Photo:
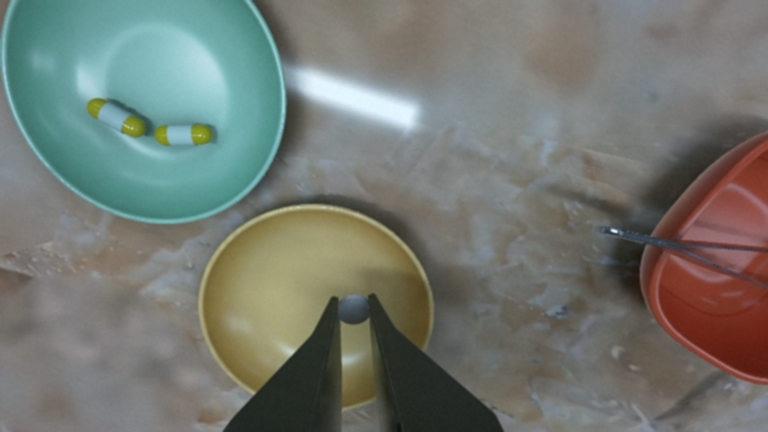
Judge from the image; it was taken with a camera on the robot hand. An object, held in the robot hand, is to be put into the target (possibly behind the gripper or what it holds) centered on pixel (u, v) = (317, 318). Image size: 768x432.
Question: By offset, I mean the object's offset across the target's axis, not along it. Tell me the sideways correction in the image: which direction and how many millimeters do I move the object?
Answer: Left, 13.4 mm
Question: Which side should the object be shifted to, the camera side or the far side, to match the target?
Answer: The far side, 15.9 mm.
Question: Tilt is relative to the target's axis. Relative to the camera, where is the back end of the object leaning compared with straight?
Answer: Away from the camera
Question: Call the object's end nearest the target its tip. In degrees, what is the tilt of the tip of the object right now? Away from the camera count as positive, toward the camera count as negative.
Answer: -10°
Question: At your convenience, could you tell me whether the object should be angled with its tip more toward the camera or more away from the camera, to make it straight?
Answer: Away
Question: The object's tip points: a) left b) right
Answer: a
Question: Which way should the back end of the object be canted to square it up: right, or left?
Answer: It should be canted left.
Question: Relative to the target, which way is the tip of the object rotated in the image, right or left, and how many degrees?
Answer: Left, 6 degrees
